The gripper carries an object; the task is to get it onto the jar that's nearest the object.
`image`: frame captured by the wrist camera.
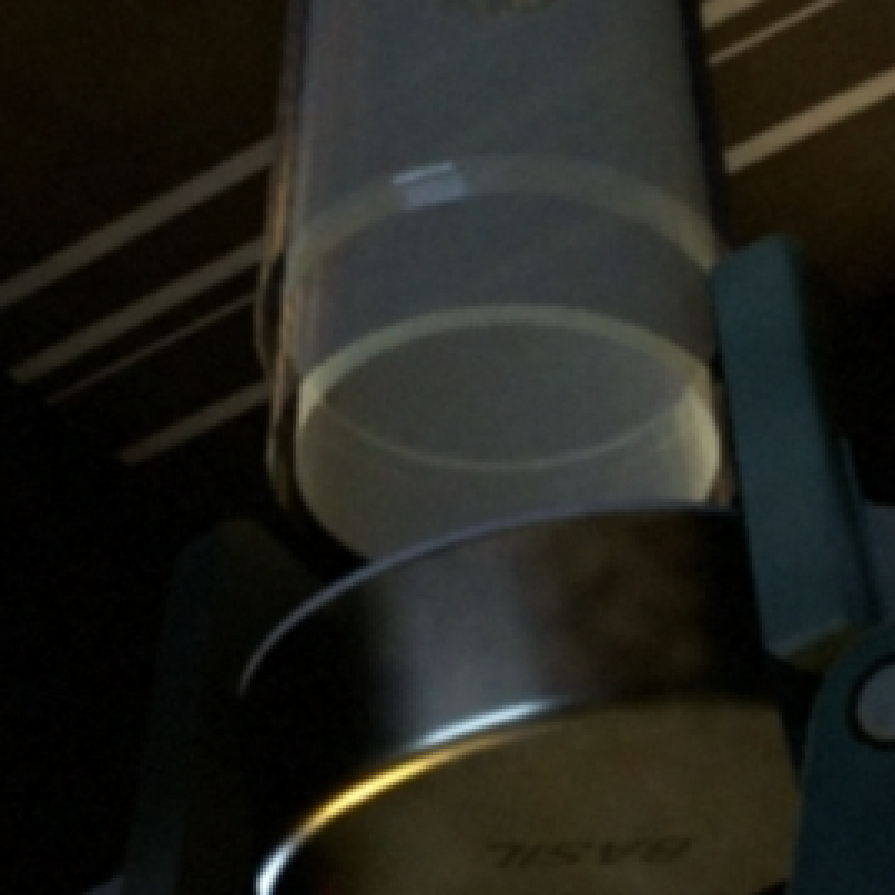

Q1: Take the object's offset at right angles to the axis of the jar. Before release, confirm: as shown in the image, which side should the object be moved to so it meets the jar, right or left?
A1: Left
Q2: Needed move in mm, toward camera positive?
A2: -5 mm
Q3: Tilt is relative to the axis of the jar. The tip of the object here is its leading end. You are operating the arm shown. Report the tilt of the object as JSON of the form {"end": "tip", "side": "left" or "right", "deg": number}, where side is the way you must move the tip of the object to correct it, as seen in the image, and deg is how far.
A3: {"end": "tip", "side": "right", "deg": 9}
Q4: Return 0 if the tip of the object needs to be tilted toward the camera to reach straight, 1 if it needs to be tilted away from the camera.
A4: 1
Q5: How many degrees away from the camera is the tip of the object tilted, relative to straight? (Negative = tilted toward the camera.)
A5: -8°
